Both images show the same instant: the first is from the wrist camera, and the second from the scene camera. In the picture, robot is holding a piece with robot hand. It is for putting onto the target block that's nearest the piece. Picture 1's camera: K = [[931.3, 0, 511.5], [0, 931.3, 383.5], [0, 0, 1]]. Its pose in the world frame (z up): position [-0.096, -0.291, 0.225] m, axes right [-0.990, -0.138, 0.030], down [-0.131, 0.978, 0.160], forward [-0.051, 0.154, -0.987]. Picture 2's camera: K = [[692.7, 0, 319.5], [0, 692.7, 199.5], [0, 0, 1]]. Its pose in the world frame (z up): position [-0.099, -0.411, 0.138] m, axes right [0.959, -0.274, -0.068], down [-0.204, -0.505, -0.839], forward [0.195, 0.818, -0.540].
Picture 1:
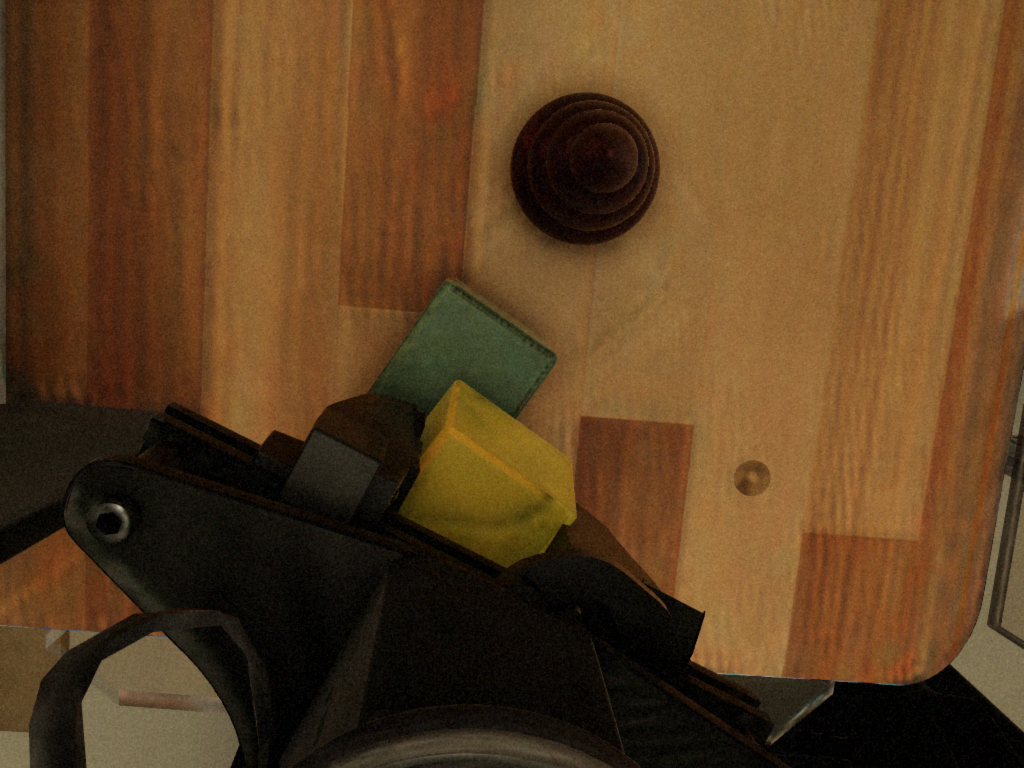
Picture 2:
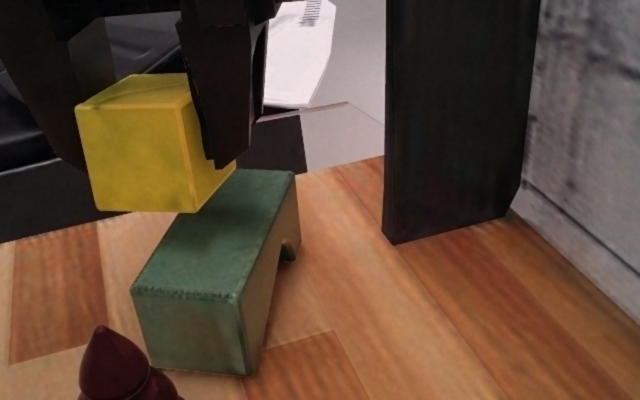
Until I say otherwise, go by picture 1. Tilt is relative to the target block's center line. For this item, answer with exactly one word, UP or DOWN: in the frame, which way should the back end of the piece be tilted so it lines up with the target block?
UP
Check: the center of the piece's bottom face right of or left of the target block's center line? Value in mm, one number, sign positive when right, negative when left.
11
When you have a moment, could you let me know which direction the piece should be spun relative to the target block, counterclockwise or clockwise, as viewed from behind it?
Counterclockwise
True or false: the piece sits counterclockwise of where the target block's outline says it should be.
False.
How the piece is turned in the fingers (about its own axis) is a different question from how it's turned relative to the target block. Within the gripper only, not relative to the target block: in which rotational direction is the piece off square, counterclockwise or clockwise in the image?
Clockwise
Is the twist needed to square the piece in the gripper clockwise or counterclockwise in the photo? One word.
counterclockwise
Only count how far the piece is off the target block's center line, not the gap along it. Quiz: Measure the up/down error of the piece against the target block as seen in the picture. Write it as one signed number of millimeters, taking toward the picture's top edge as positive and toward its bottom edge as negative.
-5 mm
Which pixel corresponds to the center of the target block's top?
x=421, y=436
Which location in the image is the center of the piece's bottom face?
x=472, y=472
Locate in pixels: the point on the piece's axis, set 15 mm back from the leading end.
x=469, y=502
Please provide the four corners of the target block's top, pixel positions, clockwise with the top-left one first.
x=445, y=278, x=560, y=358, x=397, y=586, x=284, y=513
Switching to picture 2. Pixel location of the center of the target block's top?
x=220, y=222
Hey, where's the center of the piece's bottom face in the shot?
x=170, y=189
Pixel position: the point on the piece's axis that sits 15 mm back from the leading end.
x=159, y=138
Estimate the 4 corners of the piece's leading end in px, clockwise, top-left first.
x=95, y=211, x=146, y=168, x=237, y=169, x=198, y=214
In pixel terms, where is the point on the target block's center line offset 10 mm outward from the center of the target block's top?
x=215, y=192
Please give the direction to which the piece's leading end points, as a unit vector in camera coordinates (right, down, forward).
[0.09, 0.90, 0.42]
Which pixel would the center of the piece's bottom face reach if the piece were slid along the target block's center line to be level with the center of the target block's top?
x=177, y=224
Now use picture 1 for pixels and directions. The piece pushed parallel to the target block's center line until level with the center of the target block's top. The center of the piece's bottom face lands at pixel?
x=473, y=458
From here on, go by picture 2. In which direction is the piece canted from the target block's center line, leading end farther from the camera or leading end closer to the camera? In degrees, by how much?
8° closer
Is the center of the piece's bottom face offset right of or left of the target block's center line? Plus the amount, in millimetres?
12 mm left
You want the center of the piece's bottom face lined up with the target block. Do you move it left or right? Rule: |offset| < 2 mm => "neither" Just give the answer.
Right
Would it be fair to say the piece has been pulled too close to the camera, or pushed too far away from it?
pushed
